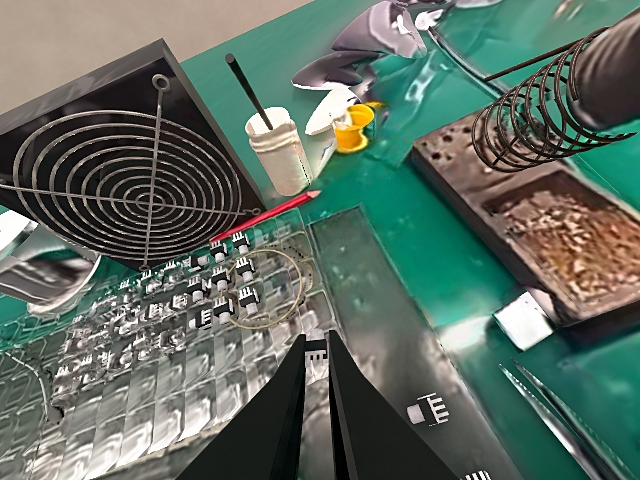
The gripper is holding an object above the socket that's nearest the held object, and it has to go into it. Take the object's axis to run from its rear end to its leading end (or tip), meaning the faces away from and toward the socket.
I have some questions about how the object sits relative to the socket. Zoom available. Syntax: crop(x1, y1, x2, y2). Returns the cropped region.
crop(230, 290, 370, 430)
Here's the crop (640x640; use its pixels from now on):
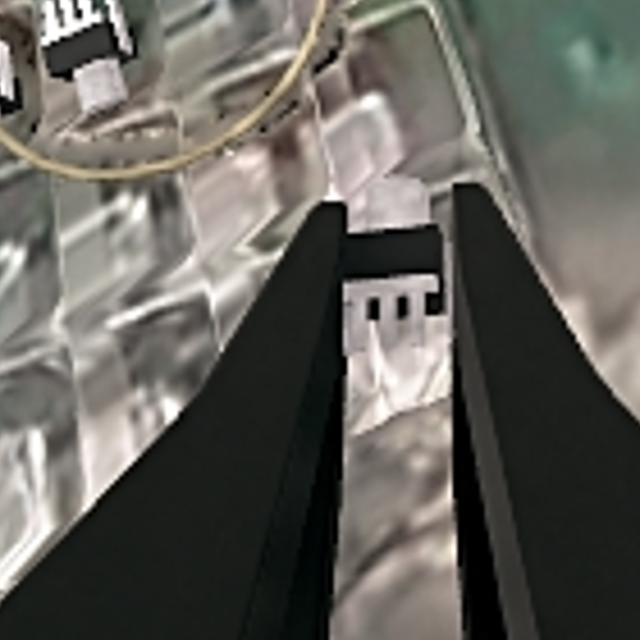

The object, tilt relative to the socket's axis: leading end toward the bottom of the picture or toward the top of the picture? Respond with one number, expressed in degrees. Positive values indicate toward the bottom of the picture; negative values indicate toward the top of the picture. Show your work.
Leading end at [409, 293]
10 mm back along its center line: [386, 251]
If it were straight, that would be at [382, 277]
The difference has a component of 25.9 px toward the top of the picture
At about 11.82 px/mm, that's 25.9 / 11.82 = 2.2 mm
Its rear end leans asin(2.2 / 10) = 13° that way, so its leading end points toward the bottom of the picture
=> +13

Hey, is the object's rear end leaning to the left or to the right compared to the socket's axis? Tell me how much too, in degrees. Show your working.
Leading end at [409, 293]
10 mm back along its center line: [386, 251]
If it were straight, that would be at [382, 277]
The difference has a component of 2.6 px to the right
At about 10.57 px/mm, that's 2.6 / 10.57 = 0.2 mm
Its rear end leans asin(0.2 / 10) = 1° that way, so its leading end points to the left
=> right, 1°

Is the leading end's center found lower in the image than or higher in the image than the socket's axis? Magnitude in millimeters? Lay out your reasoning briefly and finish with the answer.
Leading end at [409, 293], socket at [442, 269]
Gap along the axis ≈ 25.3 mm
Pushed straight in, it lands at [462, 324]
Its miss has a component of 55.3 px toward the bottom of the picture
Scale that way ≈ 9.27 px/mm
Offset = 55.3 / 9.27 = 6.0 mm
=> lower, 6.0 mm

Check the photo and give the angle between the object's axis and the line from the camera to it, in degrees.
24°

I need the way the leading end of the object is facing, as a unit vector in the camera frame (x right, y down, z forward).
[0.21, 0.70, 0.68]

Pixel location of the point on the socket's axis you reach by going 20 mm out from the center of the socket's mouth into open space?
[400, 239]
